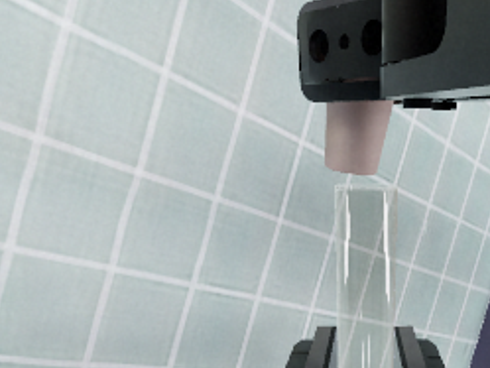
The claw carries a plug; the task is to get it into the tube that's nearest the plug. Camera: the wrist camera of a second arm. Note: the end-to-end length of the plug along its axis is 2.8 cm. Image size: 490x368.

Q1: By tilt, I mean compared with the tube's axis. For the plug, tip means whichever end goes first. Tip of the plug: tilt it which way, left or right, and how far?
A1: 8° to the right
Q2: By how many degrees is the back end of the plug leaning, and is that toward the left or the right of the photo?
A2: 8°, toward the right.
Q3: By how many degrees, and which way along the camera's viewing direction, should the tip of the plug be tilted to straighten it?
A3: 8° toward the camera
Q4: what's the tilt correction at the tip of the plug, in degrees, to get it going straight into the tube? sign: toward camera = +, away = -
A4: +8°
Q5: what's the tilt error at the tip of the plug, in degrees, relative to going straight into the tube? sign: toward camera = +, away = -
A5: -8°
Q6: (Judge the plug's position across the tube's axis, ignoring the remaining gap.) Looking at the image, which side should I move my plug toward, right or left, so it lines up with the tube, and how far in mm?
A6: Right, 5 mm
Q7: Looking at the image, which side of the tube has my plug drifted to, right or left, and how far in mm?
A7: Left, 5 mm
